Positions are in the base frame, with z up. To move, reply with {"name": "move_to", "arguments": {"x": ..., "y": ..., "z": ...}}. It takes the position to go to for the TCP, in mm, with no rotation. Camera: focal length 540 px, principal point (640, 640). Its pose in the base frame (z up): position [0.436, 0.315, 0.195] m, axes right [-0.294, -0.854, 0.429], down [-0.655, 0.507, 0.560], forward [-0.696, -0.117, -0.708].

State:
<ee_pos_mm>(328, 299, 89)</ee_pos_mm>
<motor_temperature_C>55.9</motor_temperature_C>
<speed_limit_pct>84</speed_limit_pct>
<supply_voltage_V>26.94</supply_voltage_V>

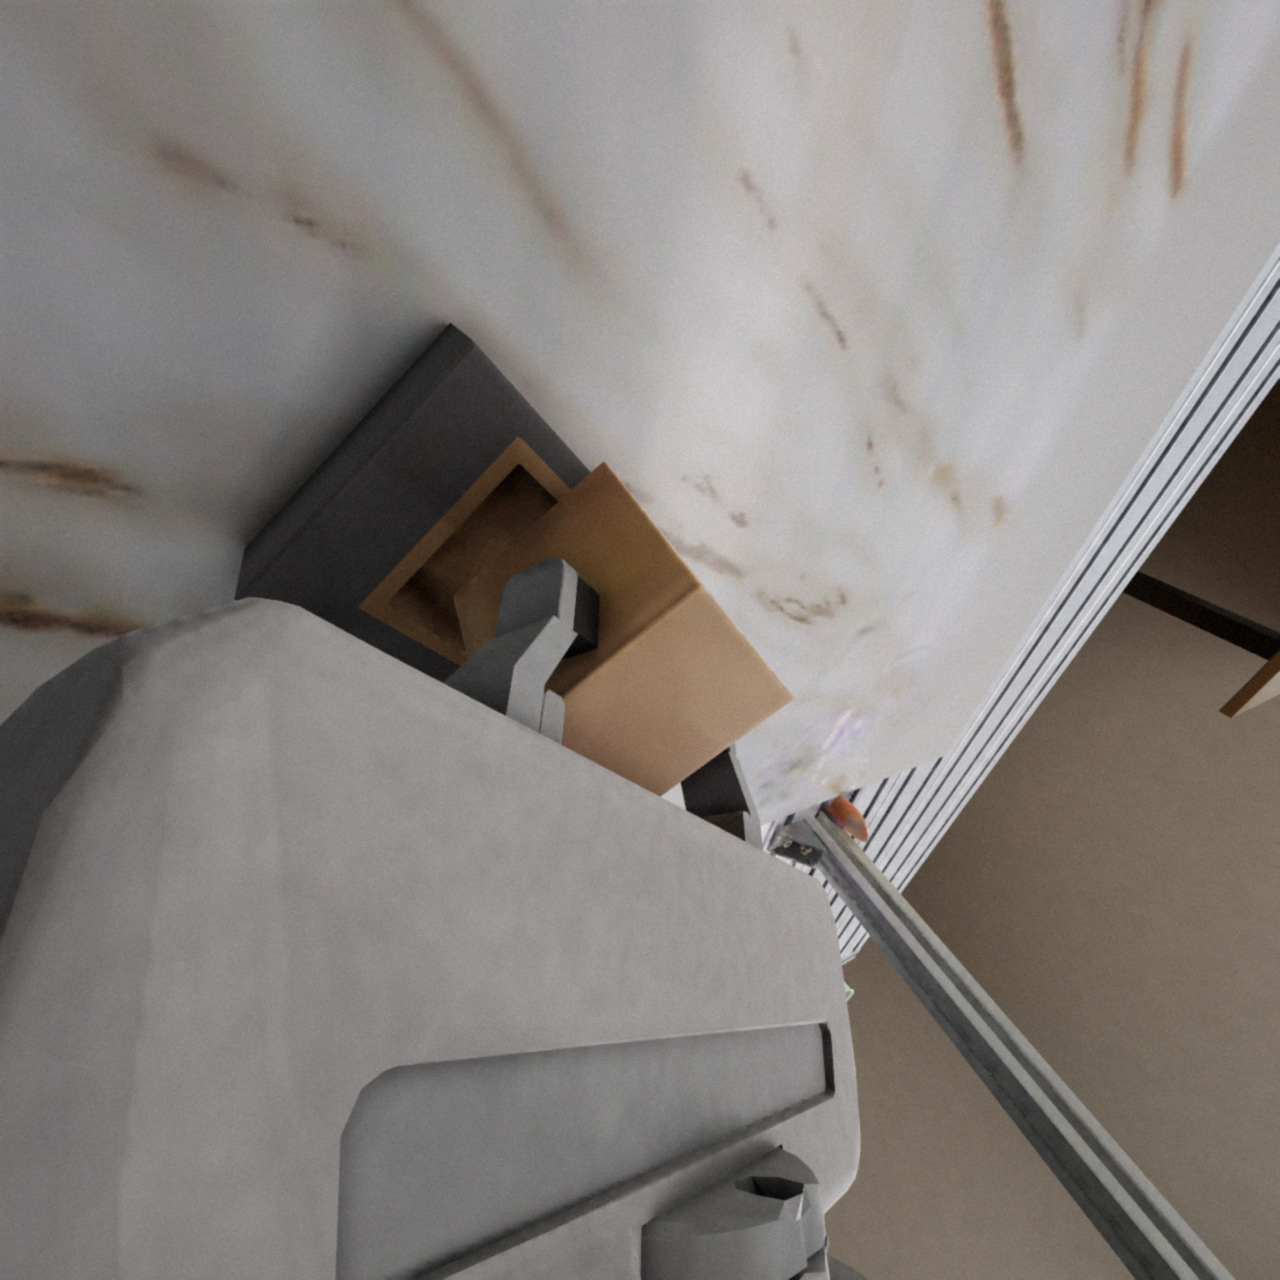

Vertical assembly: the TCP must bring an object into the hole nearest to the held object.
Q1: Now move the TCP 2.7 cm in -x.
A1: {"name": "move_to", "arguments": {"x": 301, "y": 299, "z": 89}}

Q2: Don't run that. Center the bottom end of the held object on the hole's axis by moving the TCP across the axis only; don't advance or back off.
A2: {"name": "move_to", "arguments": {"x": 326, "y": 318, "z": 89}}
